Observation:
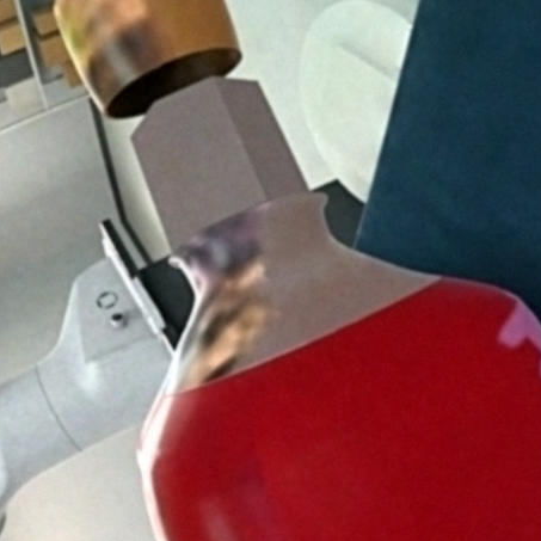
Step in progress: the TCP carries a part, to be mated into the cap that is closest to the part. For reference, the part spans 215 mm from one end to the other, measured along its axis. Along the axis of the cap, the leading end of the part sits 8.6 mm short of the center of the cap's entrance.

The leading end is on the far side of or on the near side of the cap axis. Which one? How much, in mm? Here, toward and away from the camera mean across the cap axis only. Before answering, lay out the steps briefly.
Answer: Leading end at (199, 118), cap at (173, 85)
Gap along the axis ≈ 8.6 mm
Pushed straight in, it lands at (180, 76)
Its miss has a component of 5.3 px to the near side
Scale that way ≈ 1.57 px/mm
Offset = 5.3 / 1.57 = 3.4 mm
=> Near side, 3.4 mm
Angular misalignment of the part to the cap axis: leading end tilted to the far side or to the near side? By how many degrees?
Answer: Far side, 16°
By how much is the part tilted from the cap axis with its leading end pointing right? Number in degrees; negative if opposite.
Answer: 1
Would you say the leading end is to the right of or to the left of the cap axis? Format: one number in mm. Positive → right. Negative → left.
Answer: 1.8
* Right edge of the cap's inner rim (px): (239, 57)
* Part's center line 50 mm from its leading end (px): (314, 393)
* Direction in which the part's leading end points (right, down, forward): [-0.39, -0.92, 0.11]
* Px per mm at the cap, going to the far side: 1.5
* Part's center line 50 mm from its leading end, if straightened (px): (310, 372)
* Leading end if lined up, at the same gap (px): (191, 126)
